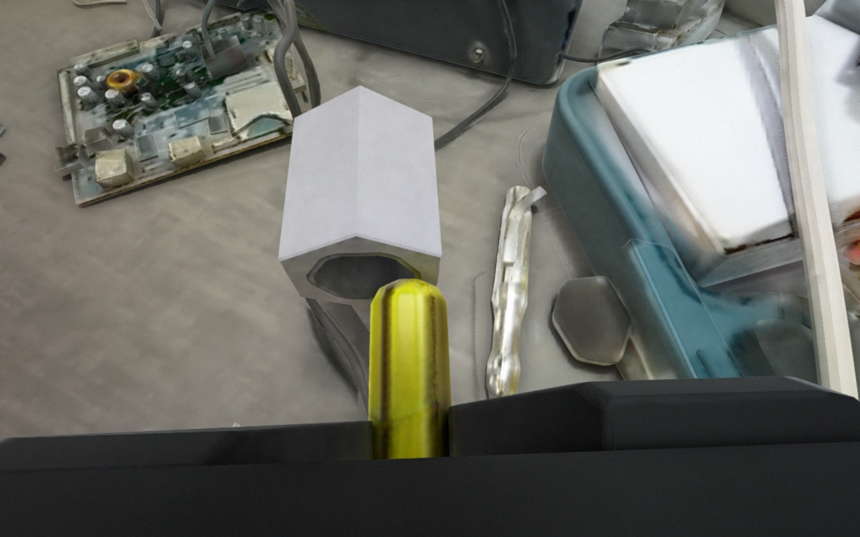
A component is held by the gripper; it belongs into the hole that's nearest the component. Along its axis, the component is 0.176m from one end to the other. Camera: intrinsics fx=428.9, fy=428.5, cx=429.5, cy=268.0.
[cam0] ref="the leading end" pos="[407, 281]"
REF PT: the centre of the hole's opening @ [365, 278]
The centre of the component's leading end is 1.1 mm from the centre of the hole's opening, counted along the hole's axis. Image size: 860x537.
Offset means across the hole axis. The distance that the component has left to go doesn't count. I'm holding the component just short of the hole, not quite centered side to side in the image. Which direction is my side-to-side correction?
Leftward.
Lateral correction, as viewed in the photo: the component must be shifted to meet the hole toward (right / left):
Left
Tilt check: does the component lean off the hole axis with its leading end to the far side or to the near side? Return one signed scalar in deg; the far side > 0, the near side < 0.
-13
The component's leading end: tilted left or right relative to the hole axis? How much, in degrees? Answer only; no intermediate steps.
0°
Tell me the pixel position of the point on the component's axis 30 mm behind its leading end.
[411, 402]
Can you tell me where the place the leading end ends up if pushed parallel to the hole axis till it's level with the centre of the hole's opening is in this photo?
[407, 277]
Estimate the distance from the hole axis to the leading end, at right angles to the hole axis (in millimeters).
11.0 mm
